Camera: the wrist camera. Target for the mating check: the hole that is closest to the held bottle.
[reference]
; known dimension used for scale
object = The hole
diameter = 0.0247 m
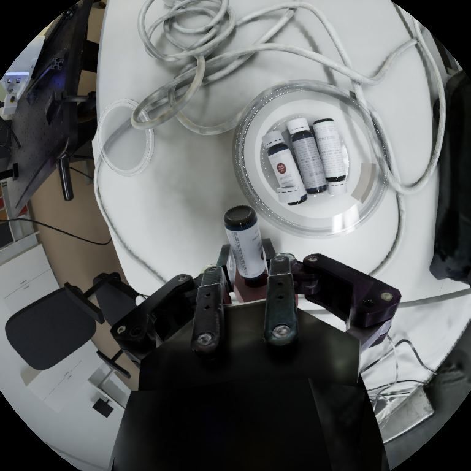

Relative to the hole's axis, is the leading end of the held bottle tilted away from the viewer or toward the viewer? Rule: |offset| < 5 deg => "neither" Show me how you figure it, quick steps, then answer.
If it were straight, the held bottle would be seen about 59° from end-on
It's seen about 39° from end-on
Its back end leans 59 - 39 = 20° toward the viewer, so its leading end points away from the viewer
Answer: away
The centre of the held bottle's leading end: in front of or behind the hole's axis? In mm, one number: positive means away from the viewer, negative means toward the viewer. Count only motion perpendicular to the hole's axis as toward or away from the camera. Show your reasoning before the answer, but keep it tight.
Leading end at (253, 276), hole at (257, 280)
Gap along the axis ≈ 4.7 mm
Pushed straight in, it lands at (254, 280)
Its miss has a component of 0.3 px toward the viewer
Scale that way ≈ 0.56 px/mm
Offset = 0.3 / 0.56 = 0.5 mm
Answer: -0.5
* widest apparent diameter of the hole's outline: 26 px
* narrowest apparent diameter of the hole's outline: 14 px
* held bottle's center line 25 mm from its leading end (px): (249, 258)
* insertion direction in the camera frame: [0.19, 0.93, 0.31]
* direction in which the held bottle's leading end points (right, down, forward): [0.21, 0.76, 0.61]
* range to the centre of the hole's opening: 18.4 cm
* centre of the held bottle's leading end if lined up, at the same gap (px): (256, 275)
